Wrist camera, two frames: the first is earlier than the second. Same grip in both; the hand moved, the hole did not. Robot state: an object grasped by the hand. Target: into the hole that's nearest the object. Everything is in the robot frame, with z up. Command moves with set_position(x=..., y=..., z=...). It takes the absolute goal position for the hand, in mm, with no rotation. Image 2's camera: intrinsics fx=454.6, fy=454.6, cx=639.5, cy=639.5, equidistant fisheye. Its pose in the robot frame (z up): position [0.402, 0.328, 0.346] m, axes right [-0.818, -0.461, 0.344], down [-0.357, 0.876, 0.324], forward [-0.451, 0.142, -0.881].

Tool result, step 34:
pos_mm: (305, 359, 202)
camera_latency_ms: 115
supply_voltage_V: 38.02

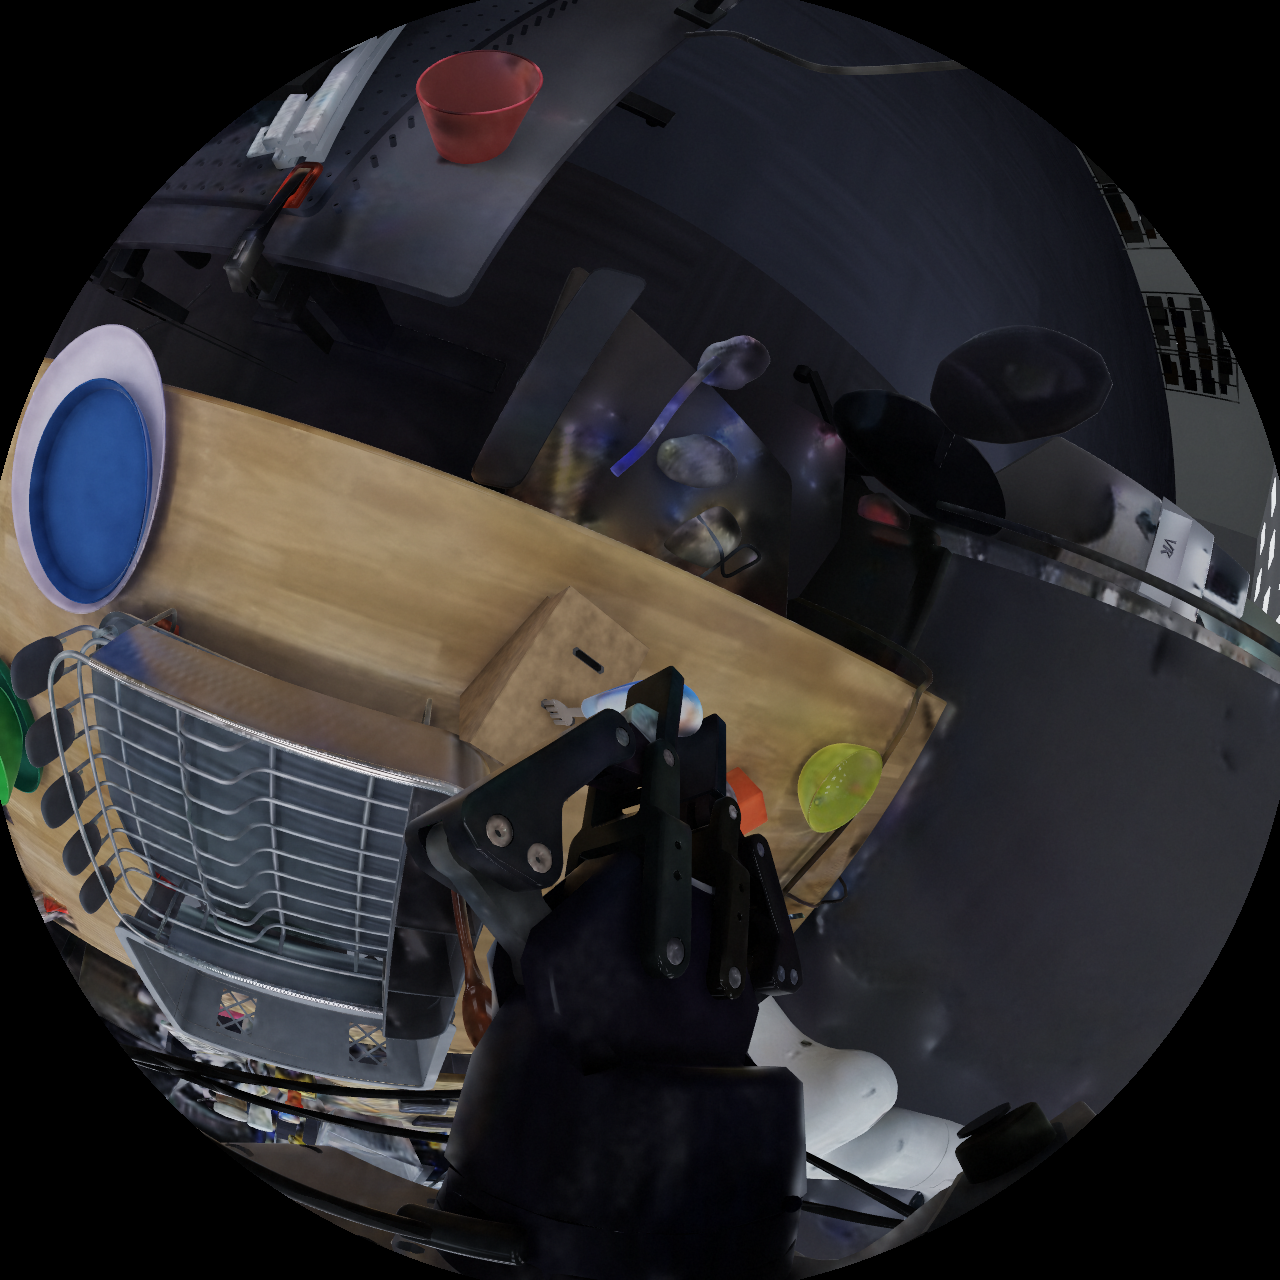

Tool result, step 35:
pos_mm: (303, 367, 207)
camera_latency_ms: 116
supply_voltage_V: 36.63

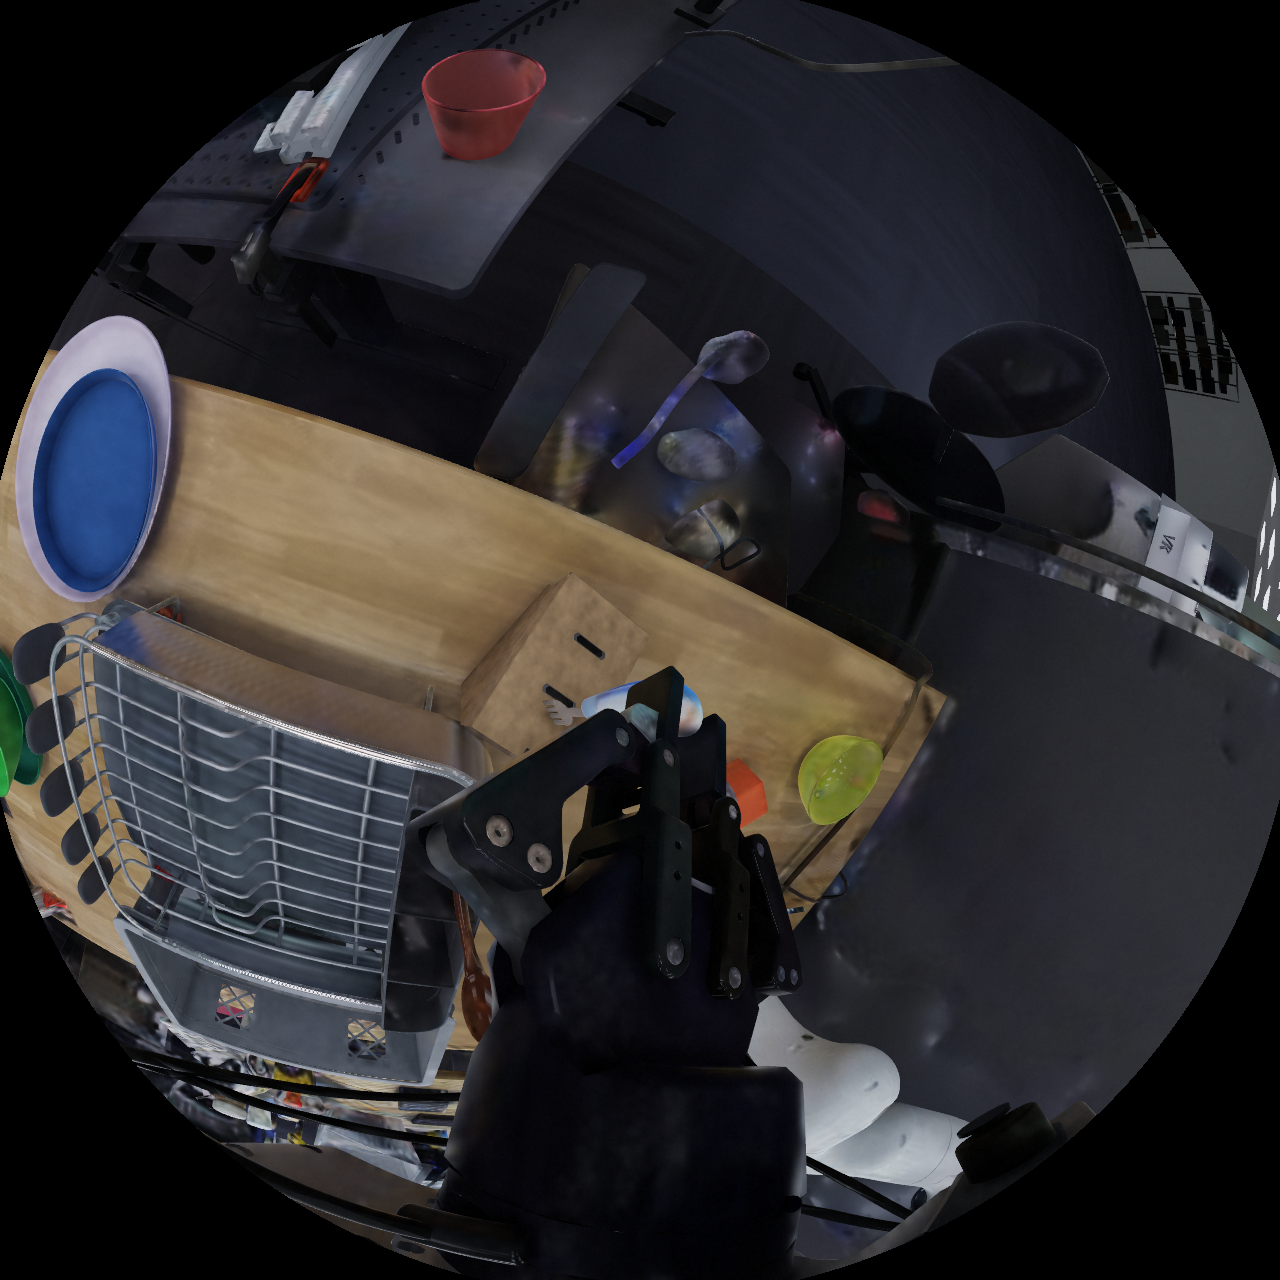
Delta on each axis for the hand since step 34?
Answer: (-2, 8, 5)
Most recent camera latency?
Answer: 116 ms
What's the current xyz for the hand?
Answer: (303, 367, 207)
